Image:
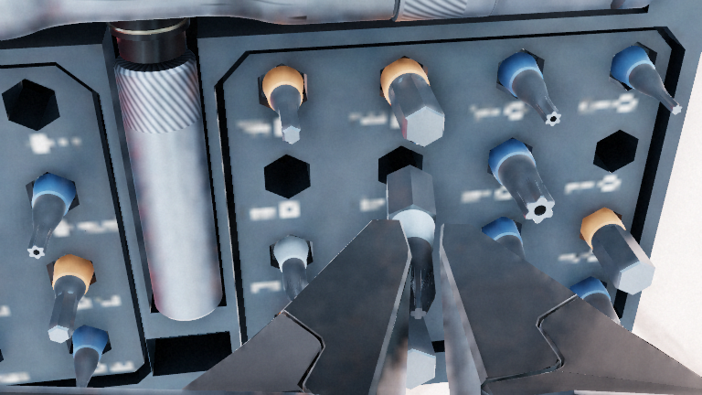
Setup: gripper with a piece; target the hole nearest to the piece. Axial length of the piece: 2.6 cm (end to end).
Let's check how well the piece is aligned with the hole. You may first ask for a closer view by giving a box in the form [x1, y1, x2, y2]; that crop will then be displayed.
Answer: [260, 15, 640, 395]
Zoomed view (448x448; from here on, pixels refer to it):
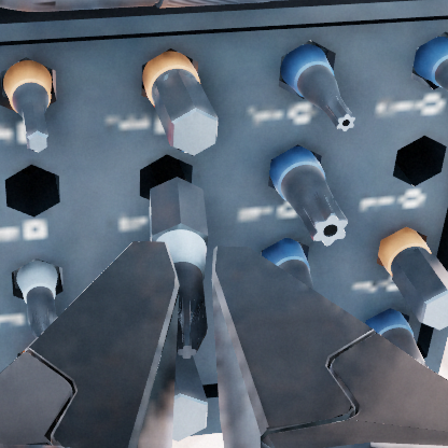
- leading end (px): x=175, y=198
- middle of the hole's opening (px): x=166, y=180
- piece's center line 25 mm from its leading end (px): x=186, y=347
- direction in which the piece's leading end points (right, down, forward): [0.01, -0.62, 0.78]
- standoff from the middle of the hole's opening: 11.4 mm
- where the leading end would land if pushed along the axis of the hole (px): x=158, y=152
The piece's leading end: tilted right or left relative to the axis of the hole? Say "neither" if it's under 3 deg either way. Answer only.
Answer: right
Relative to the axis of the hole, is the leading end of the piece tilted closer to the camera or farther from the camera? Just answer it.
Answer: closer
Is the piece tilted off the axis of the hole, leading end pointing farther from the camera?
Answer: no
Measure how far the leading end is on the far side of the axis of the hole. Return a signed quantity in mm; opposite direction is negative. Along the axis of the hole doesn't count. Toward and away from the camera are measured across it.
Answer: -4.6
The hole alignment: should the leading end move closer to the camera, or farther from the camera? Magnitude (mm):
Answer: farther, 4.6 mm
